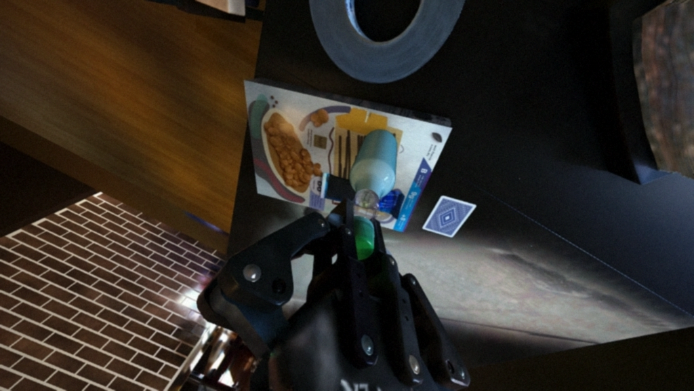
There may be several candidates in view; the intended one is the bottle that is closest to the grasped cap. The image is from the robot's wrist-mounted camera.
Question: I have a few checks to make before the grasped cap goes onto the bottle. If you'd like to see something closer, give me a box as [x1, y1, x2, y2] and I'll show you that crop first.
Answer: [310, 170, 410, 270]
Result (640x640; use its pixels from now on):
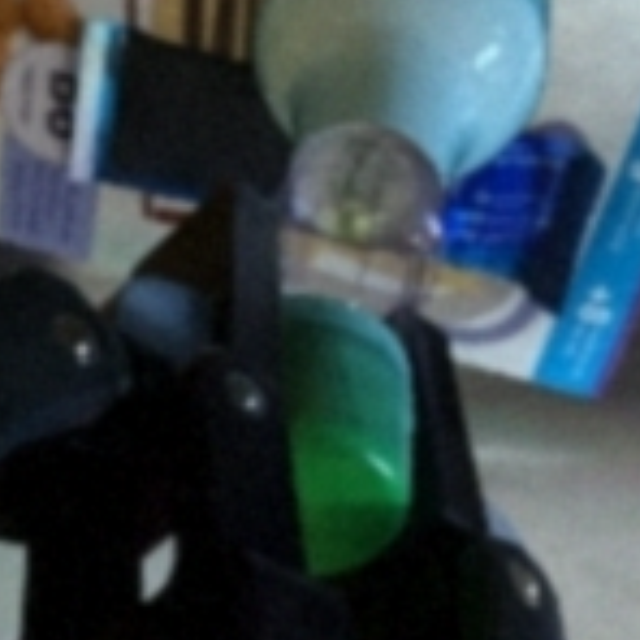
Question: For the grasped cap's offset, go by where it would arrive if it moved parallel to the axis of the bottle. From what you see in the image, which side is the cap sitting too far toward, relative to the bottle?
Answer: The left
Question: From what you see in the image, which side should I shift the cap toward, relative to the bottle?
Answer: The right
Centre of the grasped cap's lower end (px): (300, 372)
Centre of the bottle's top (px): (328, 340)
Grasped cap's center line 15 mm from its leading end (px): (295, 470)
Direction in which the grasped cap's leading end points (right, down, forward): [0.08, -0.59, 0.80]
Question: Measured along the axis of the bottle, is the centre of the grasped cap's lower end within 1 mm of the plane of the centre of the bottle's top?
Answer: No
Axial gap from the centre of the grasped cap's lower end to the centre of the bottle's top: 6.2 mm
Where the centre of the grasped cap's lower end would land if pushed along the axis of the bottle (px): (310, 336)
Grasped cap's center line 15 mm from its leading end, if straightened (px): (275, 467)
